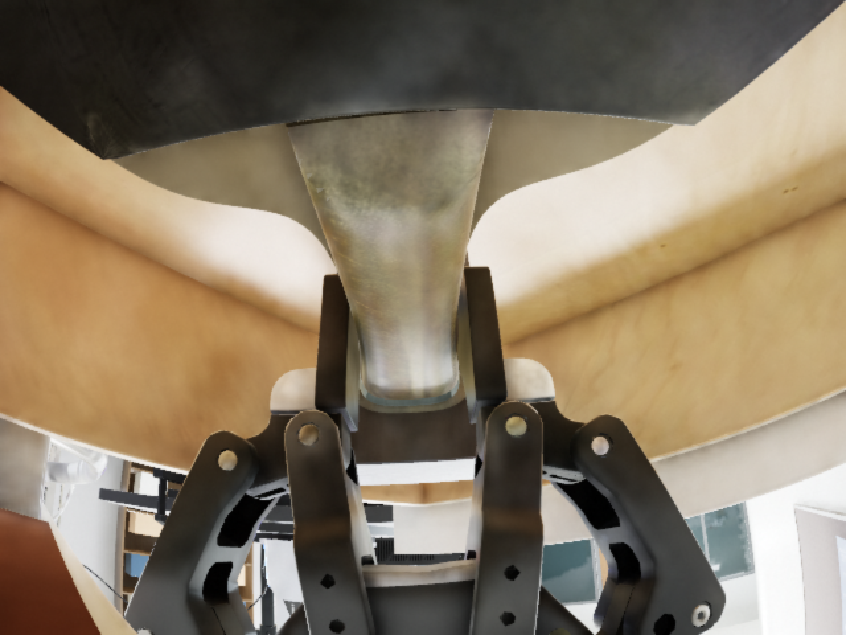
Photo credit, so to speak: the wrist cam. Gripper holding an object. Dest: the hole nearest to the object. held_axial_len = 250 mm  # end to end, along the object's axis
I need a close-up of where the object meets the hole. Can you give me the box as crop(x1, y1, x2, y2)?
crop(150, 0, 660, 510)
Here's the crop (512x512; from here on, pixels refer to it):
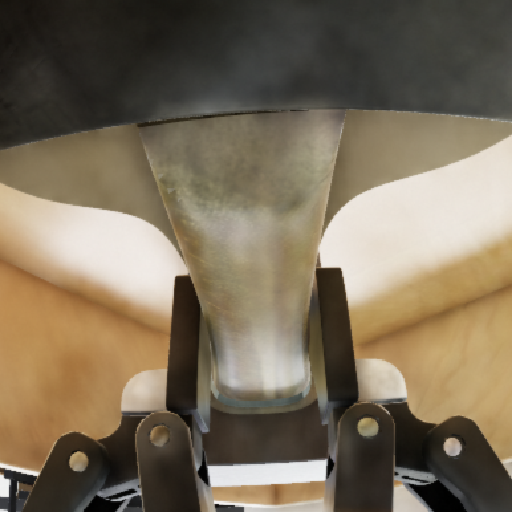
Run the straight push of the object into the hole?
Yes. It's lined up and straight, so slide it straight in.
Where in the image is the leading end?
[259, 371]
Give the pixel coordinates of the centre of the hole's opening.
[259, 373]
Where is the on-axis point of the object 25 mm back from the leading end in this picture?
[258, 337]
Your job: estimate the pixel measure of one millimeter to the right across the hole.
3.0
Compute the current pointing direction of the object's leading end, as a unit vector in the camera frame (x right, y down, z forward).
[-0.01, 0.50, 0.87]
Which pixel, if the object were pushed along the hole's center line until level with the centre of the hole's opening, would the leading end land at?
[260, 372]
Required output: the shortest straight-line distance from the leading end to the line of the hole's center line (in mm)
0
